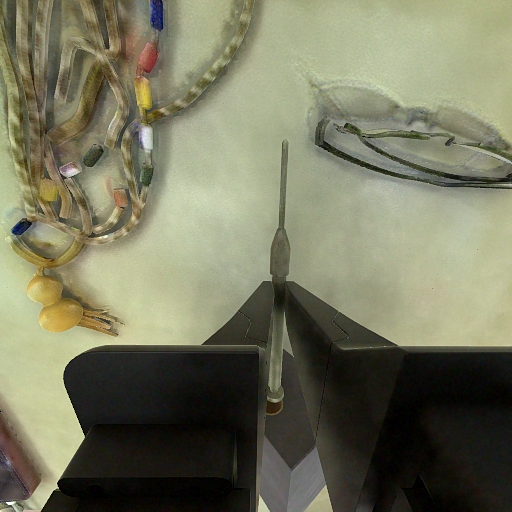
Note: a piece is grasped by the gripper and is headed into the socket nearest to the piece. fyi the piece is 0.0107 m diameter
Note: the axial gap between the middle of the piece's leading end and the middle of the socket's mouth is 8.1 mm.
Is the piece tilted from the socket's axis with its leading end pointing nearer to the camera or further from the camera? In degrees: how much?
further, 0.1 degrees

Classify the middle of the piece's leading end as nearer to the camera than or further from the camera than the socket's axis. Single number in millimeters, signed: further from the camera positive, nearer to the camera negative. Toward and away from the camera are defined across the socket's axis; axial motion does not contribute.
-2.5

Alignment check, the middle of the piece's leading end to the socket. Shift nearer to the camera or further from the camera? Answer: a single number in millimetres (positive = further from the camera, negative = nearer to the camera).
+2.5
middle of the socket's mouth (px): [270, 402]
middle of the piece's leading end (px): [273, 395]
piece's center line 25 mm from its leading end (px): [275, 357]
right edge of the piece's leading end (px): [283, 396]
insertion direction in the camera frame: [-0.02, 0.95, 0.32]
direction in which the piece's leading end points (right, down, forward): [-0.01, 0.95, 0.32]
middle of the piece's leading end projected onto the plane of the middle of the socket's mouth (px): [272, 407]
